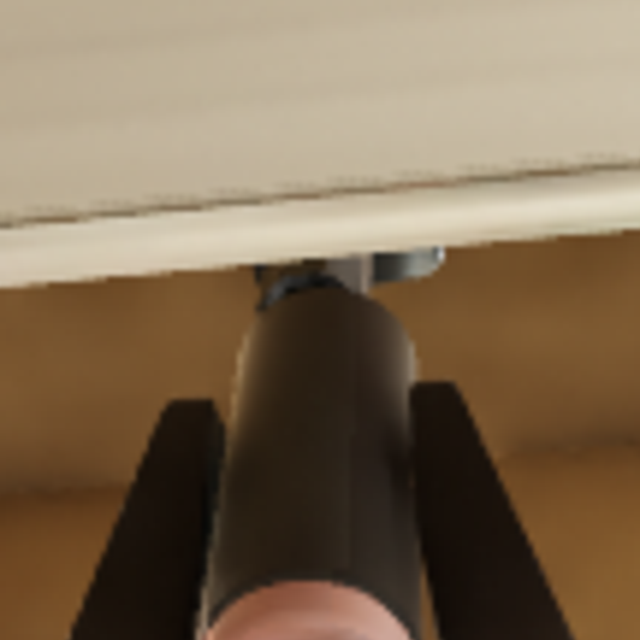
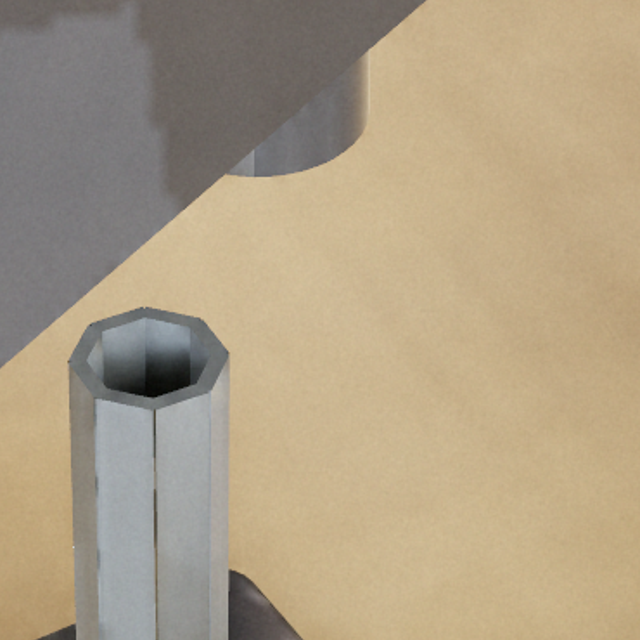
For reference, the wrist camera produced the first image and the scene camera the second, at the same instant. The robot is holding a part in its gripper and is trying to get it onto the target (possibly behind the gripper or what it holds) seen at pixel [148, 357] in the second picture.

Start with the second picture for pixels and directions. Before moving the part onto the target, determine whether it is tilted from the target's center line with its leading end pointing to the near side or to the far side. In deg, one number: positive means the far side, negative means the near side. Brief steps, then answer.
If it were straight, the part would be seen about 54° from end-on
It's seen about 53° from end-on
Its rear end leans 54 - 53 = 1° to the near side, so its leading end points to the far side
Answer: 1
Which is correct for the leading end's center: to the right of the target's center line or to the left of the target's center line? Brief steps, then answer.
Leading end at [257, 107], target at [148, 357]
Gap along the axis ≈ 25.1 mm
Pushed straight on, it lands at [255, 360]
Its miss has a component of 106.7 px right
Scale that way ≈ 12.45 px/mm
Offset = 106.7 / 12.45 = 8.6 mm
Answer: Right
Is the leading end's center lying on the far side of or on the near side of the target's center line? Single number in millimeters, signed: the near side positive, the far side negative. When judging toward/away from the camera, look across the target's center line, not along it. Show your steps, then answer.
The second picture: leading end at [257, 107], target at [148, 357]
The first picture: leading end at [327, 366], target at [311, 321]
Let g be the gap along the axis, d the offset away from the second picture's camera, and s the offset to the right in the second picture
s ≈ 8.6 mm
In the second picture it looks 18.9 mm out along the axis: 0.77 g + 0.64 d - 0.01 s = 18.9
In the first picture it looks 2.0 mm across the axis (right is positive): -0.98 d + 0.18 s = 2.0
Solving: g = 25.0 mm, d = -0.5 mm
Answer: 0.5
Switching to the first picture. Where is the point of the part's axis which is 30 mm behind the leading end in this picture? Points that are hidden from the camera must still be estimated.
[315, 556]
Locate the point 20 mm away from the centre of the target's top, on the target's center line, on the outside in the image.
[301, 411]
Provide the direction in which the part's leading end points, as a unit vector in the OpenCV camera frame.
[0.04, -0.35, 0.94]
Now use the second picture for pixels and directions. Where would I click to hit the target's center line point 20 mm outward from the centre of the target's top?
[146, 158]
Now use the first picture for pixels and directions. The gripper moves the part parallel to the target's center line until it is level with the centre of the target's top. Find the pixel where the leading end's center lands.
[337, 257]
